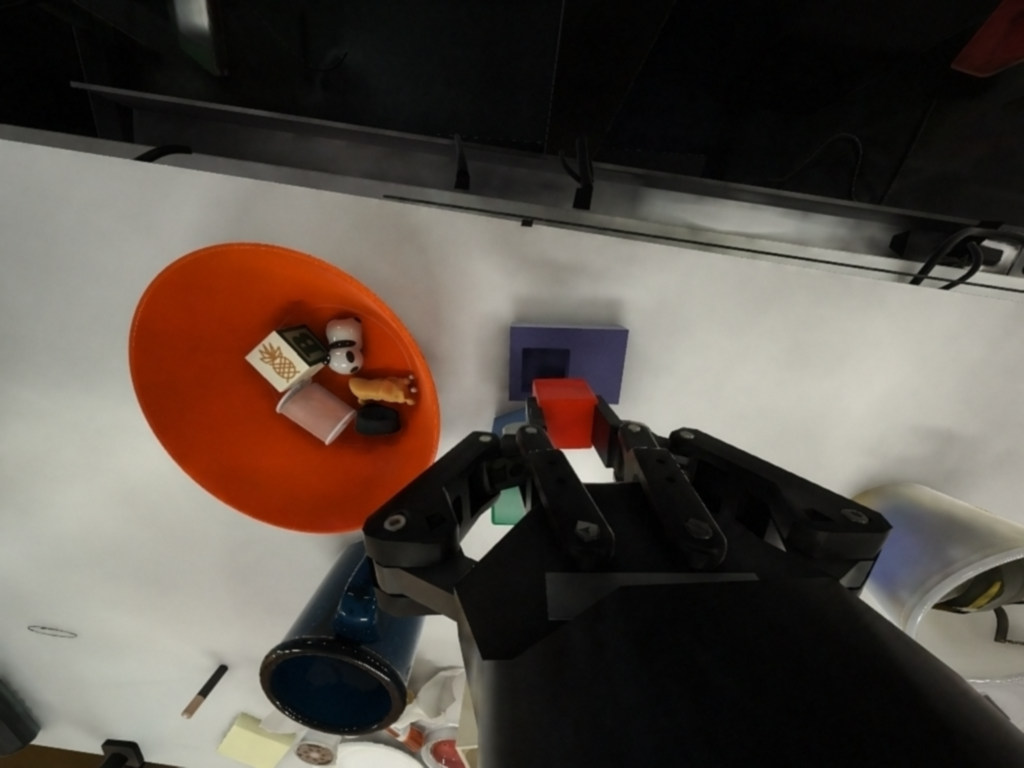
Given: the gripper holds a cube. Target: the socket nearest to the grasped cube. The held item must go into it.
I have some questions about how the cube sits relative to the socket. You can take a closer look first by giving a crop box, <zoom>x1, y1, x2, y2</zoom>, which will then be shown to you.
<zoom>490, 340, 630, 480</zoom>
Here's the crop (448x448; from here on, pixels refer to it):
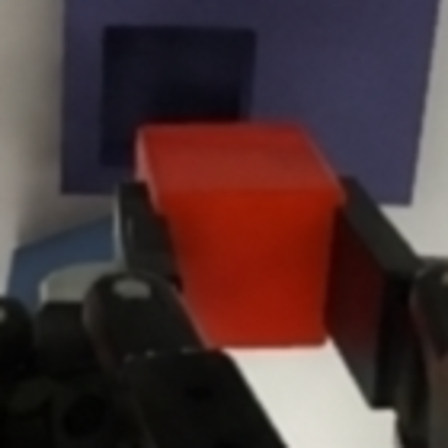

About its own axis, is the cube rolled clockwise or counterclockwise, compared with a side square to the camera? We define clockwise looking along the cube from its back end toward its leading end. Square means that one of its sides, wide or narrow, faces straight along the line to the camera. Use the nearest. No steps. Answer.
Clockwise

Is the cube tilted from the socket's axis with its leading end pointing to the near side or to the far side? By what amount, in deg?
4.4° to the near side

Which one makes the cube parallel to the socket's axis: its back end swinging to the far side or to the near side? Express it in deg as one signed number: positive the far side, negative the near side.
-4.4

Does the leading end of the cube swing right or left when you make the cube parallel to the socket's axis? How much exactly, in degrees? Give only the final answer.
3.4° right

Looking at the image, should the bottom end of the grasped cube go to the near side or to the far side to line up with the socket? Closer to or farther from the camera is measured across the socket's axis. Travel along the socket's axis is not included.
Near side

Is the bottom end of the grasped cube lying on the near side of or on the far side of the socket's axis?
Far side
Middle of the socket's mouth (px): (175, 99)
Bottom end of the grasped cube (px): (215, 195)
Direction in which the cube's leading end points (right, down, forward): [-0.03, -0.38, 0.92]
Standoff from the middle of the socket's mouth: 27.3 mm
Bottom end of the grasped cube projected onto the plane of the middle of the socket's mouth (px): (204, 146)
